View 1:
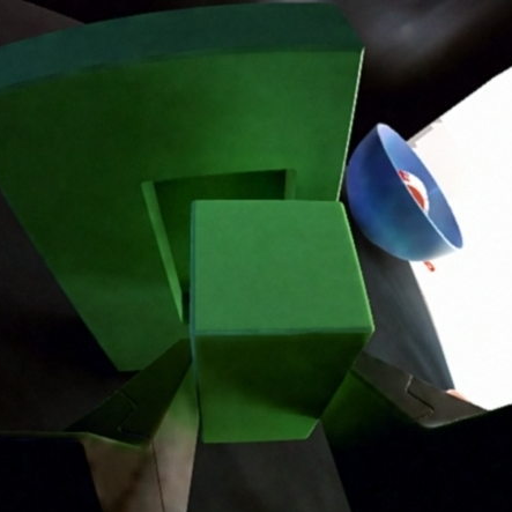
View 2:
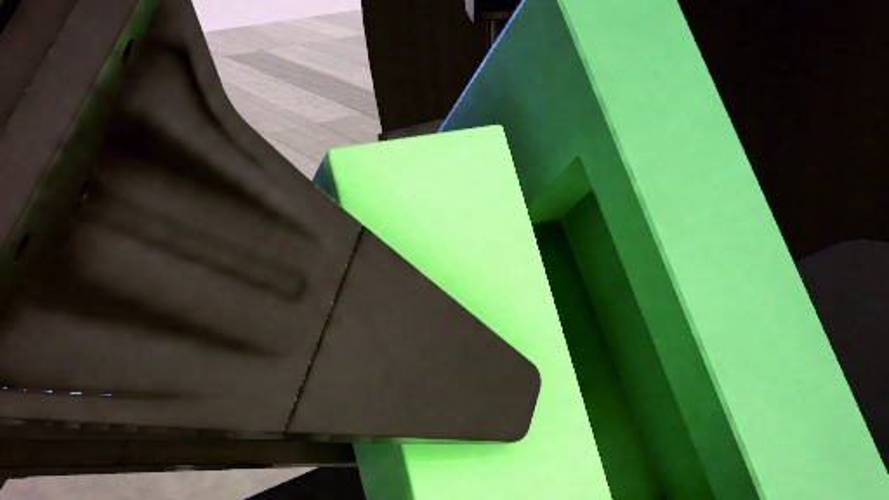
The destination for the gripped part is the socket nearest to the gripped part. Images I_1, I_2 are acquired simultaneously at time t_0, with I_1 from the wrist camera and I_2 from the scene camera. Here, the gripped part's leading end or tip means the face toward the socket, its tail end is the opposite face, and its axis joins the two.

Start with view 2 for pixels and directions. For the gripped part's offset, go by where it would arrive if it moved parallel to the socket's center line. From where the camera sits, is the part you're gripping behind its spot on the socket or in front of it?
In front

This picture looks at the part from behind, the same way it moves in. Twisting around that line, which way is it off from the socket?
Clockwise.

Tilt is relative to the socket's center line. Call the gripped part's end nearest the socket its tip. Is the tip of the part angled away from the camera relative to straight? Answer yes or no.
no

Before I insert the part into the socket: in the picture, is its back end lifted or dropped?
Lifted

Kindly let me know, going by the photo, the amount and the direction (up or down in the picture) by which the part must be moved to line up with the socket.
Down, 10.1 mm
